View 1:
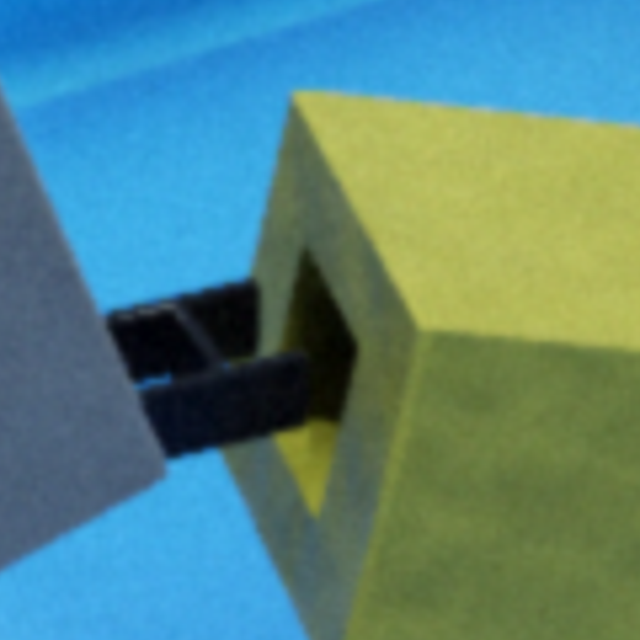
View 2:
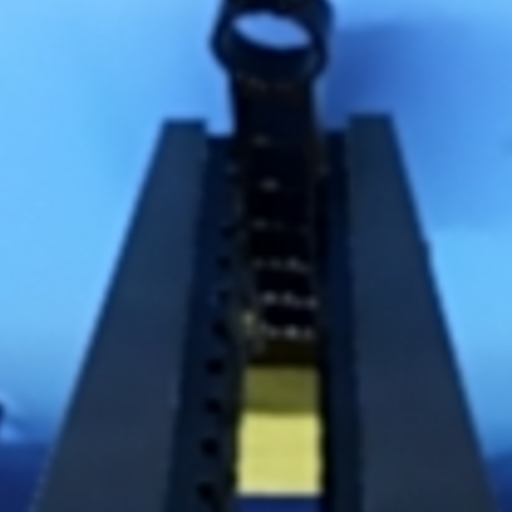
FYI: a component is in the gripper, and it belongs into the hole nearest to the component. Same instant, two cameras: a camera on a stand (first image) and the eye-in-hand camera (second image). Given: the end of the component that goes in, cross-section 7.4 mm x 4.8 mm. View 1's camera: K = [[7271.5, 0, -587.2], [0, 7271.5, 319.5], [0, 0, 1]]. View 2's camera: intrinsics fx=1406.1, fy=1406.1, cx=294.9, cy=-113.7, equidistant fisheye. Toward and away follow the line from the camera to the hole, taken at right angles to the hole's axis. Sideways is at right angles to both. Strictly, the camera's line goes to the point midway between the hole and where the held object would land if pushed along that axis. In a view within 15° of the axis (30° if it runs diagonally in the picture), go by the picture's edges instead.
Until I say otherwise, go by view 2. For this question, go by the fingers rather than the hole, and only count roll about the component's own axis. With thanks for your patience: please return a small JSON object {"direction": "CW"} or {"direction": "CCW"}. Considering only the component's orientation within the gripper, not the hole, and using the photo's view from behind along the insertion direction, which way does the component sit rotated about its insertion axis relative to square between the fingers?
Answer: {"direction": "CW"}

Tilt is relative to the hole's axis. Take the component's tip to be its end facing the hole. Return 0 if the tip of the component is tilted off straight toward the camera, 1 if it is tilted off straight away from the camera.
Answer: 0

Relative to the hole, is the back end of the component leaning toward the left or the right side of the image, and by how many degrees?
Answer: Toward the left side, 16 degrees

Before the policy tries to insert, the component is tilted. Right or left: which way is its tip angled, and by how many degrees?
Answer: Right, 16 degrees

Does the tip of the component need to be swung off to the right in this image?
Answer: No.

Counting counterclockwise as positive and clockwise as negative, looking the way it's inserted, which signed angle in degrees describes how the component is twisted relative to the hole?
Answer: -11°

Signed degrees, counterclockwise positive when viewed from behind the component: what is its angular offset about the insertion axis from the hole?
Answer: -11

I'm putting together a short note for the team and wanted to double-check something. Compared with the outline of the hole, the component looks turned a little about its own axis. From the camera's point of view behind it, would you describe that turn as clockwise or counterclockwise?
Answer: Clockwise

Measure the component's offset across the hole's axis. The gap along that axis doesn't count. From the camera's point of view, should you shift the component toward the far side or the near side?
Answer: The far side

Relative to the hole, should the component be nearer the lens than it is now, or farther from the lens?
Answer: Farther

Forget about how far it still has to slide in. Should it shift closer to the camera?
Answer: No
